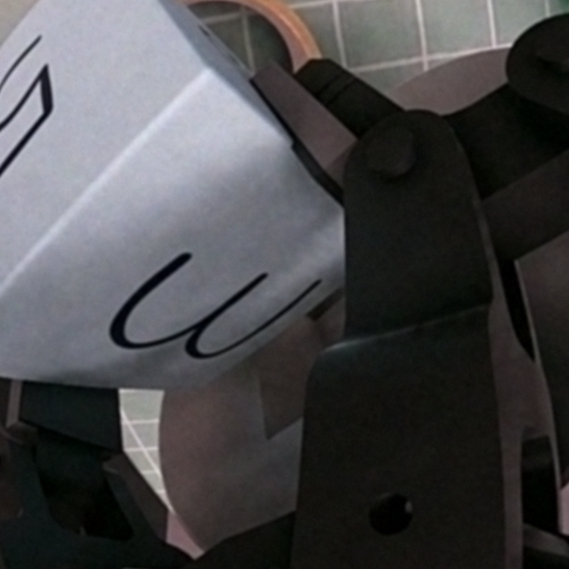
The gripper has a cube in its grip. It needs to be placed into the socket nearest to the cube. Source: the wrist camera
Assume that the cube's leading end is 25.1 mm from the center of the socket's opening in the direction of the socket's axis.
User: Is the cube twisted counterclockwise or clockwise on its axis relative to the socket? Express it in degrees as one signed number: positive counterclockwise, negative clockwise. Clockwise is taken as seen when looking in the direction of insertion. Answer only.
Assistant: -1.1

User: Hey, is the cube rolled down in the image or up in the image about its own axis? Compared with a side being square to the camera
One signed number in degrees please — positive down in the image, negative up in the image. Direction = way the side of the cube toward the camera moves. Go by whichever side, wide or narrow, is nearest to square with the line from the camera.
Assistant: +27.5

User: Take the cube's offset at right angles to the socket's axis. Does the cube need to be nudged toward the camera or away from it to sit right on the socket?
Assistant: Toward it

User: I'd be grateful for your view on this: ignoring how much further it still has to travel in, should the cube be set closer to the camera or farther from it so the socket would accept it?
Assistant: closer

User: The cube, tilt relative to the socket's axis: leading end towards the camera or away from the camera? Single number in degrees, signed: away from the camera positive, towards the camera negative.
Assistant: +33.7

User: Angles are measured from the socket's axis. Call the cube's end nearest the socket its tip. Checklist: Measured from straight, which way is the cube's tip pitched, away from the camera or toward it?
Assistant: The tip is pitched 33.7° away from the camera.

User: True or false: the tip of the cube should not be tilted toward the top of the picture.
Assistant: True

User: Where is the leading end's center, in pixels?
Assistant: [229, 222]

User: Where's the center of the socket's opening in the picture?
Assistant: [340, 264]

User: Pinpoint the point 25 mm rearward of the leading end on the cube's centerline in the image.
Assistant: [169, 192]

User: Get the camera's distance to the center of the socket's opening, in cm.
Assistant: 11.6 cm

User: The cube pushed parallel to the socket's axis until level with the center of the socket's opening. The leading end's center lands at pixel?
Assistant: [292, 271]

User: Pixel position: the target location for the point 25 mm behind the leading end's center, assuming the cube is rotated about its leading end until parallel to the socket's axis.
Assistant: [159, 166]
